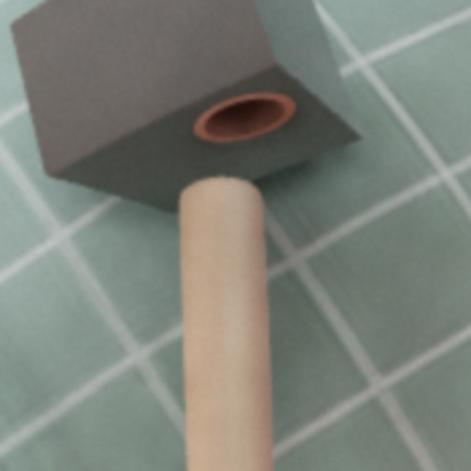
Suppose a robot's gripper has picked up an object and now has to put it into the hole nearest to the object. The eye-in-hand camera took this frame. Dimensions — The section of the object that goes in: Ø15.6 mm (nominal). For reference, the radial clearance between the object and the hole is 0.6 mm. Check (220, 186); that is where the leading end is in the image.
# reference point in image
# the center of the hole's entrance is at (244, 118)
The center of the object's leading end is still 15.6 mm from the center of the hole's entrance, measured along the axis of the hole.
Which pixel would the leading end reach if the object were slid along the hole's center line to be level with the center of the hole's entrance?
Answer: (199, 117)

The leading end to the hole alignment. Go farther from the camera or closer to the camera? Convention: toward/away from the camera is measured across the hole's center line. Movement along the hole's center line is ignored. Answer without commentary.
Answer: farther

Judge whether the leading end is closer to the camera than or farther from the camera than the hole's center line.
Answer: closer

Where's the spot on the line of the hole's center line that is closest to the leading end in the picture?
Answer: (265, 186)

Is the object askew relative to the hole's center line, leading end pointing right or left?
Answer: right

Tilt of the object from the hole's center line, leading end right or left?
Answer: right

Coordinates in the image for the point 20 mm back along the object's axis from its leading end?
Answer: (224, 286)

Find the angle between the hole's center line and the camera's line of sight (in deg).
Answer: 65

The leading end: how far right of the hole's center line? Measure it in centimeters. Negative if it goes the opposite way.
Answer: -0.84

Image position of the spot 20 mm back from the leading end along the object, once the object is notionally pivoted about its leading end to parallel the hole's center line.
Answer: (247, 283)

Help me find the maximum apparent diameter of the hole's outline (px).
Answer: 84

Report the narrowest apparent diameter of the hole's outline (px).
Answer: 34
